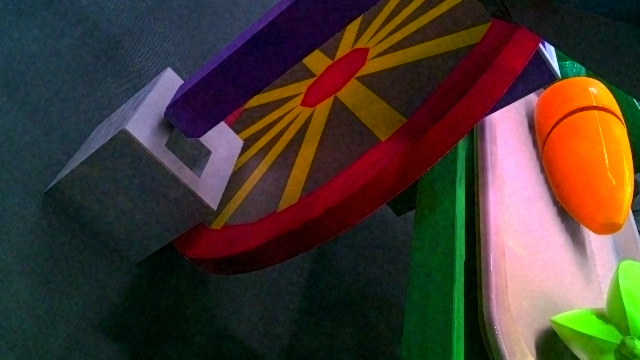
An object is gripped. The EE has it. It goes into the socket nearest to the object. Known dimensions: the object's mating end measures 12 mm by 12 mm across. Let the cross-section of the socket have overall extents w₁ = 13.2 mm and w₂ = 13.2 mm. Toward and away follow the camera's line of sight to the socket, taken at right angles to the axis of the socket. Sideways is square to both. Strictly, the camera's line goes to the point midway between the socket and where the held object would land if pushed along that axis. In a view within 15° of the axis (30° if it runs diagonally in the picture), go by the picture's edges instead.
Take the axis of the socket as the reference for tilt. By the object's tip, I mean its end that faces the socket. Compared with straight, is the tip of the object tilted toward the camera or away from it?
The tip is tilted 2° away from the camera.
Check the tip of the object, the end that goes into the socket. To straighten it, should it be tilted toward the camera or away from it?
Toward the camera
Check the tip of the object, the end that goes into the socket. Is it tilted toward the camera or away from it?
Away from it
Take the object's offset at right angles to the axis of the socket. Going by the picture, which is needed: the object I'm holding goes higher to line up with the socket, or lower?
lower
